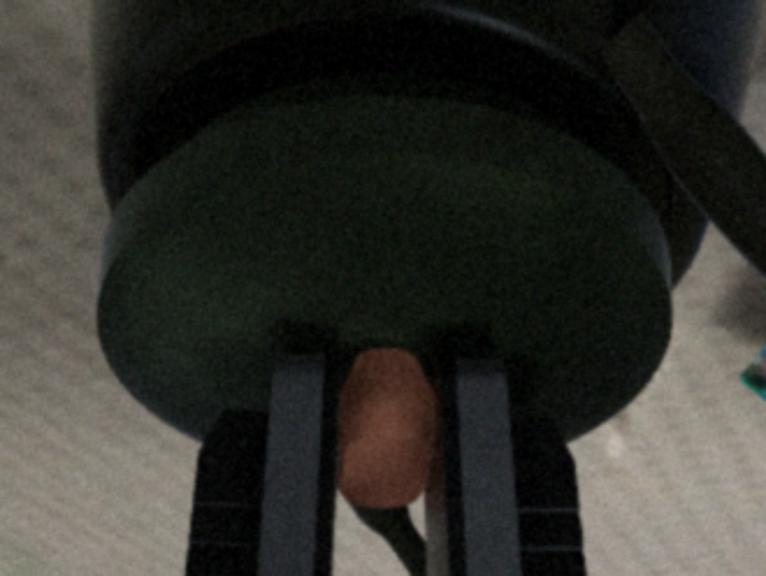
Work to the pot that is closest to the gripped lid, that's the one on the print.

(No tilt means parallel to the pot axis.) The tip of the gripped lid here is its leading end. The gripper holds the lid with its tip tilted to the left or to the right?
The tip is tilted to the left.
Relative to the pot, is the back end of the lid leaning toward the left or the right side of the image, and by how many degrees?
Toward the right side, 6 degrees
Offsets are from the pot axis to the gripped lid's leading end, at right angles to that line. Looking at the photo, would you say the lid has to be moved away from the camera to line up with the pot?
Yes
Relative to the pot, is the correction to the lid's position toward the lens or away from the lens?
Away from the lens
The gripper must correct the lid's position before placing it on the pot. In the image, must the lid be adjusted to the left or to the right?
To the right
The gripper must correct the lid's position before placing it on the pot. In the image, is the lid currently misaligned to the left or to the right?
To the left
